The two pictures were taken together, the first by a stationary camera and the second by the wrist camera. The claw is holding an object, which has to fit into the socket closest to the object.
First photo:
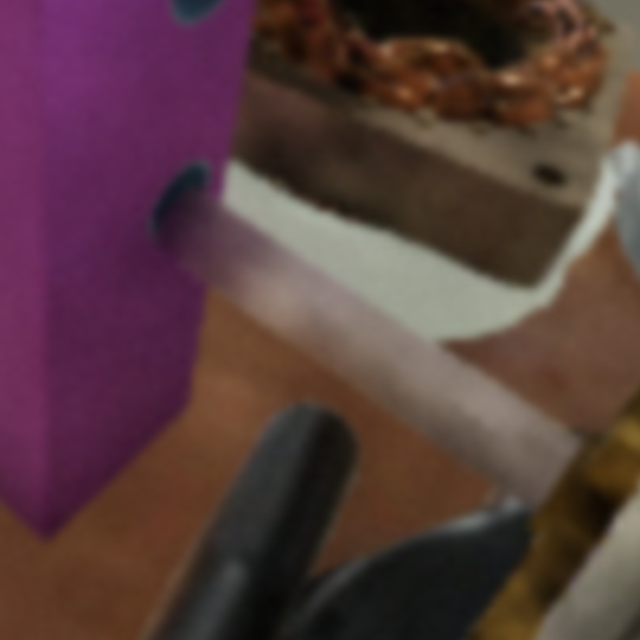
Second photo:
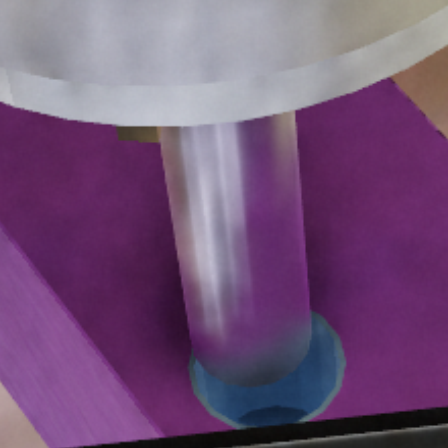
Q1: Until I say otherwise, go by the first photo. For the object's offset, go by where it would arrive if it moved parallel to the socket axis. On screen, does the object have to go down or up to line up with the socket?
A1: Up

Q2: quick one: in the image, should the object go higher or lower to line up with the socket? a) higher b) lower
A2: a

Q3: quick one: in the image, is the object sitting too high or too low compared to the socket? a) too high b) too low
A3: b

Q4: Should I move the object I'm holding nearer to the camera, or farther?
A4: I should move it nearer.
